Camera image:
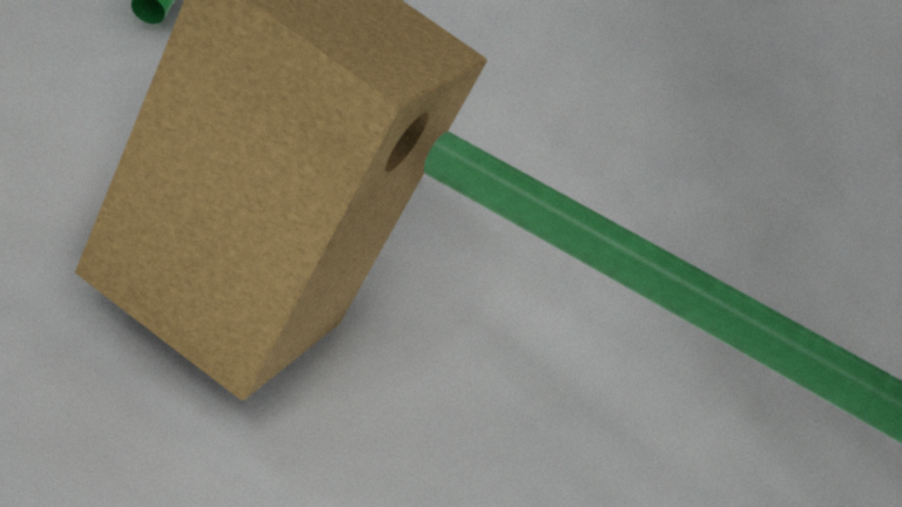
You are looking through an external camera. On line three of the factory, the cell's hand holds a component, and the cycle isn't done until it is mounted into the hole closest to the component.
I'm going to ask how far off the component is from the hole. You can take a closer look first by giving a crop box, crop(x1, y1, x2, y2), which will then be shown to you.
crop(360, 40, 590, 270)
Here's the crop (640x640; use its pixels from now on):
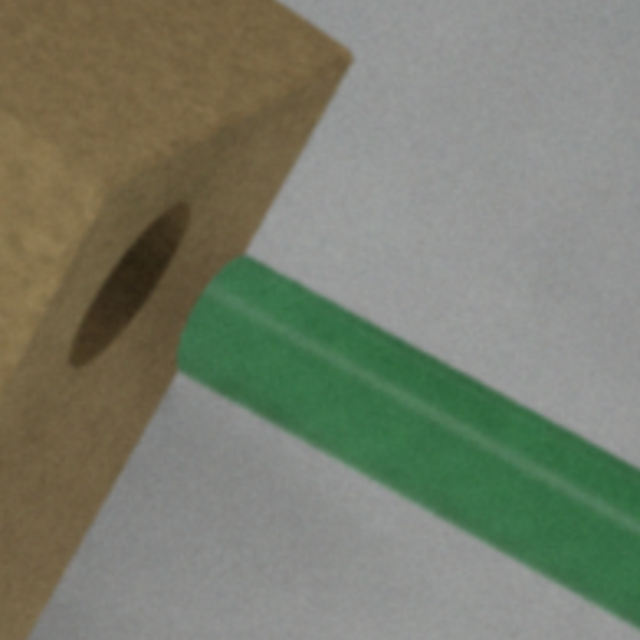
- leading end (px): (216, 315)
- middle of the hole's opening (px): (130, 285)
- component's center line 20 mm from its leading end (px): (503, 478)
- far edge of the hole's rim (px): (148, 298)
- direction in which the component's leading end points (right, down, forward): [-0.82, -0.49, 0.30]
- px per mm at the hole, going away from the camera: 3.8
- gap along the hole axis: 5.8 mm
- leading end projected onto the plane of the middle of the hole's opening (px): (137, 259)
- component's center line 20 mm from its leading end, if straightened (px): (494, 510)
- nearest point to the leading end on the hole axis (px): (208, 340)
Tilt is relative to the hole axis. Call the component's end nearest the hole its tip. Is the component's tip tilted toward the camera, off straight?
No.
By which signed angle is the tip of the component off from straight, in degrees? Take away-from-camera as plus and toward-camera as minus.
+9°
